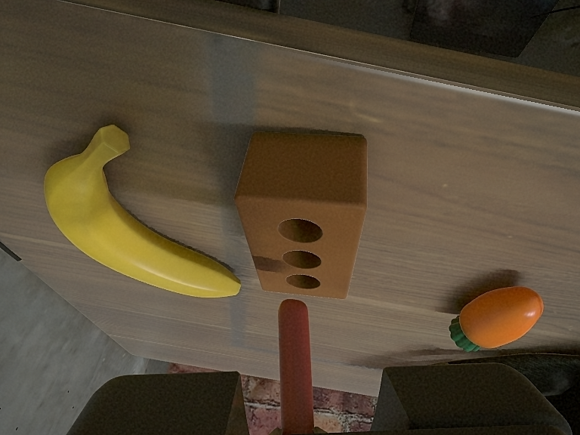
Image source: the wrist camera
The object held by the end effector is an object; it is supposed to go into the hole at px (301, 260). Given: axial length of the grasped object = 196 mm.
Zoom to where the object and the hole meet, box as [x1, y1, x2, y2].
[180, 215, 400, 435]
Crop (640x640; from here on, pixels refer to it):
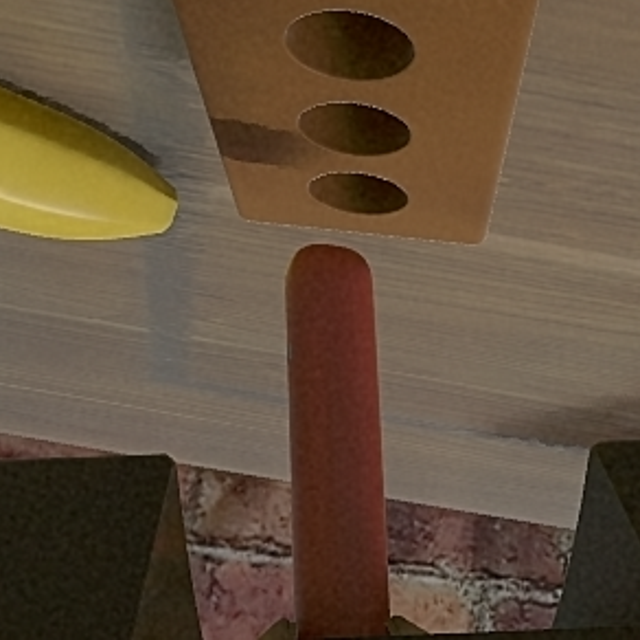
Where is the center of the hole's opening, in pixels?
(353, 130)
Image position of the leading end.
(327, 251)
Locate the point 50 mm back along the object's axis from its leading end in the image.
(314, 575)
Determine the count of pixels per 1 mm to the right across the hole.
5.6
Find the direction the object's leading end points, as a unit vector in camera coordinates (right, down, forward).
[0.04, -0.77, 0.63]
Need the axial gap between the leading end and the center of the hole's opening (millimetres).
19 mm
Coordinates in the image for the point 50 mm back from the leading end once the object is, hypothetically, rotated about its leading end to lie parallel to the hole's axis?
(284, 576)
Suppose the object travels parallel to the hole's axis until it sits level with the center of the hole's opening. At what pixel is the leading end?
(340, 154)
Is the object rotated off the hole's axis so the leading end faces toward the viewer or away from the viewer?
away
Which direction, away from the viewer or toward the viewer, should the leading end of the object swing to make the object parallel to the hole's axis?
toward
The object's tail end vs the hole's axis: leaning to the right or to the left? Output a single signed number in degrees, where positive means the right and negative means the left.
5
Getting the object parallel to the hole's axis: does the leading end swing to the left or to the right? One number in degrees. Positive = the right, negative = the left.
5
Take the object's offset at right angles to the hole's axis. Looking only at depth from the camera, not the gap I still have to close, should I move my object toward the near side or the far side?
Toward the near side.
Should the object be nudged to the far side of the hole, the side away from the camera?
No
